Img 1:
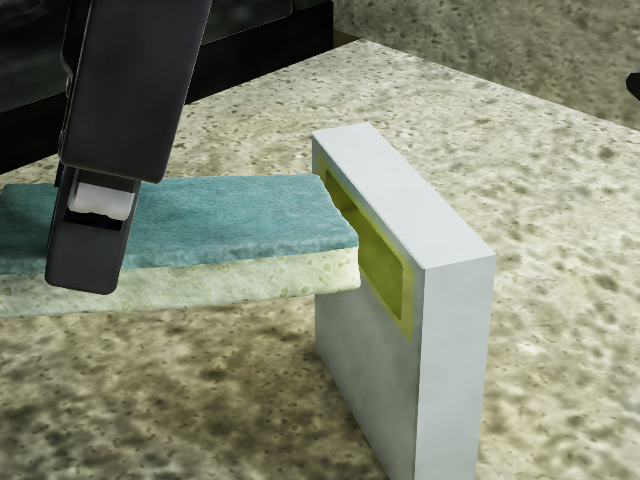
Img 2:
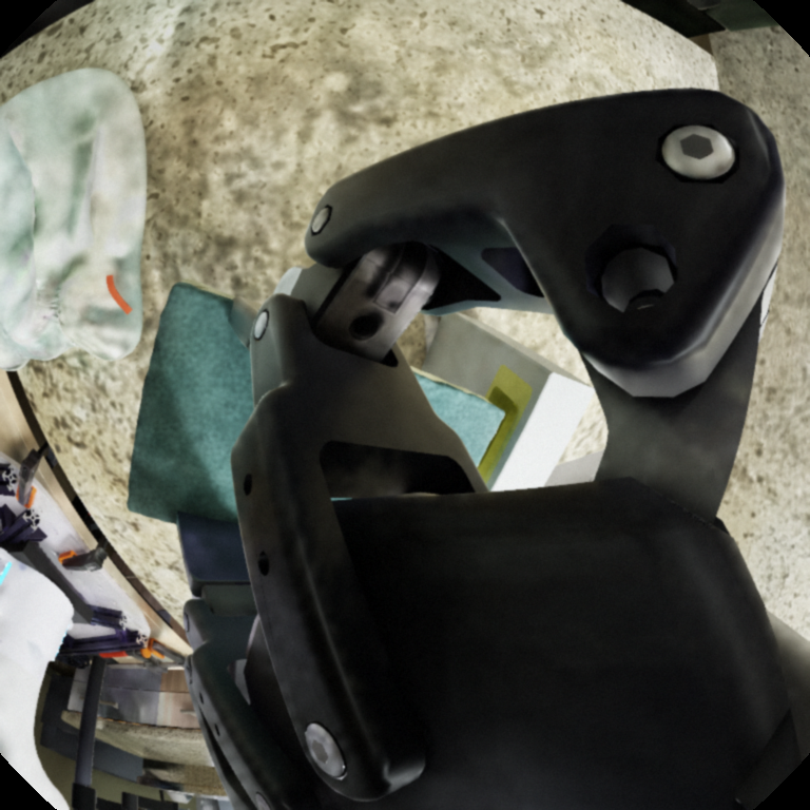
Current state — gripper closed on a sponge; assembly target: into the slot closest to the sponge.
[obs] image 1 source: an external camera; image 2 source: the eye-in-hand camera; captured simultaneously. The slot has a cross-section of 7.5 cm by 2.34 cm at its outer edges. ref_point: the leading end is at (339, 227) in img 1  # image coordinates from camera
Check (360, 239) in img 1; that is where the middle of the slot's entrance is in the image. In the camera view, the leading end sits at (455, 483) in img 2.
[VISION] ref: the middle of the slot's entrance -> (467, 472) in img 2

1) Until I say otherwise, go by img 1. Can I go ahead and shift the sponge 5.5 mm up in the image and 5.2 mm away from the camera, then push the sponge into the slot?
No. That move goes the wrong way. Tilt the sponge's back end 7° down in the image and 4° towards the camera, pivoting on its leading end. Twist it 10° clockwise, as seen from its back end. Move the sponge 5.5 mm down in the image and 5.2 mm away from the camera. Then guide it straight in.
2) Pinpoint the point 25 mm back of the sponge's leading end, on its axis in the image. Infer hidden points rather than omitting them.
(268, 231)
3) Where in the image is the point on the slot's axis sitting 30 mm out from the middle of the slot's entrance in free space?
(280, 255)
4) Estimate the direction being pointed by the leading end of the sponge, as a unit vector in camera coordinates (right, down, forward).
[0.98, -0.06, 0.20]
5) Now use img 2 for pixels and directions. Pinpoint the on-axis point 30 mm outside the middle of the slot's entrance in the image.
(402, 462)
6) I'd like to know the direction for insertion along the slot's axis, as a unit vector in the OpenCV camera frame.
[0.91, 0.21, 0.36]
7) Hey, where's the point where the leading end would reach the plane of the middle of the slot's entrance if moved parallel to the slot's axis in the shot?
(472, 485)
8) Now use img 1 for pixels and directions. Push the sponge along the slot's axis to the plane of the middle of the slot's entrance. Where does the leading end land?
(362, 223)
